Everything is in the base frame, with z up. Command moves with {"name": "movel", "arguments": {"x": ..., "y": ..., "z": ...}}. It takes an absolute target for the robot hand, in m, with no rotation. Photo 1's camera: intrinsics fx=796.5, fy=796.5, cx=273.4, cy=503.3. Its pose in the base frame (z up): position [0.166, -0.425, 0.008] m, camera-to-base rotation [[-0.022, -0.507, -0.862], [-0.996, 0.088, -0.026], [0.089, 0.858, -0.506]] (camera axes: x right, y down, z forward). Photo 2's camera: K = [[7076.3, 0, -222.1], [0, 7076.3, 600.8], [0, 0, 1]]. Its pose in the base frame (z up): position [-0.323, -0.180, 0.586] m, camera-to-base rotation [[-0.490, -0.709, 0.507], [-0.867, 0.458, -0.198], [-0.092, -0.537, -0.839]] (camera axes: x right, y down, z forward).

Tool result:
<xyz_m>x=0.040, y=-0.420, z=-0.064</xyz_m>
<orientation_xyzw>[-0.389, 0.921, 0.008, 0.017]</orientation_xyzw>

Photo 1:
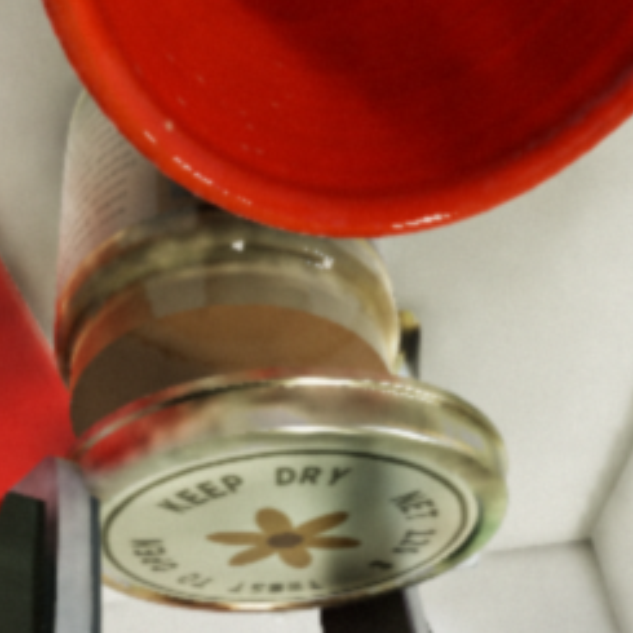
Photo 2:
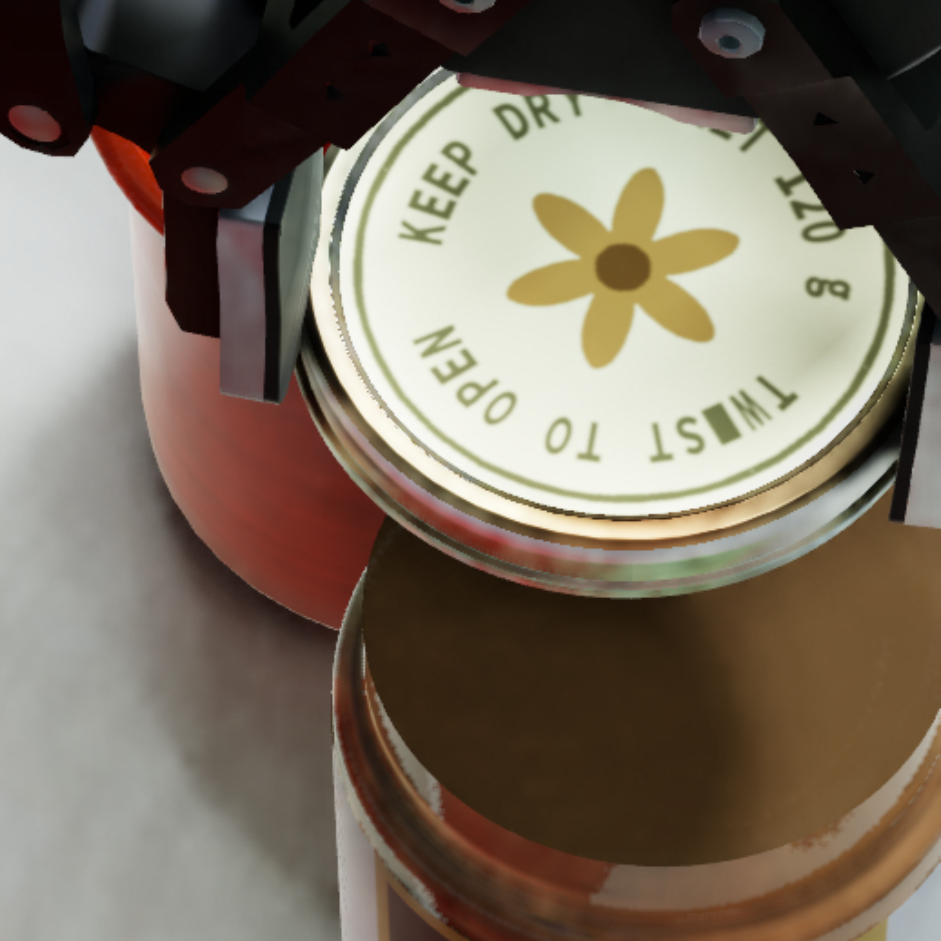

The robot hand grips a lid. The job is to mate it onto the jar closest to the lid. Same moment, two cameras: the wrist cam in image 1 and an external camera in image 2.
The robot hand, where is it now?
x=0.040, y=-0.420, z=-0.064
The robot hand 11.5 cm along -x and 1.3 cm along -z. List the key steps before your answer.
Now at x=0.040, y=-0.420, z=-0.064
Move by x=-0.115, y=0.000, z=-0.013
x: 0.040 - 0.115 = -0.075
y: -0.420 + 0.000 = -0.420
z: -0.064 - 0.013 = -0.077
=> {"name": "movel", "arguments": {"x": -0.075, "y": -0.420, "z": -0.077}}
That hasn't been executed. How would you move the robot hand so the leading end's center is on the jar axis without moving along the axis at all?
{"name": "movel", "arguments": {"x": 0.021, "y": -0.413, "z": -0.064}}
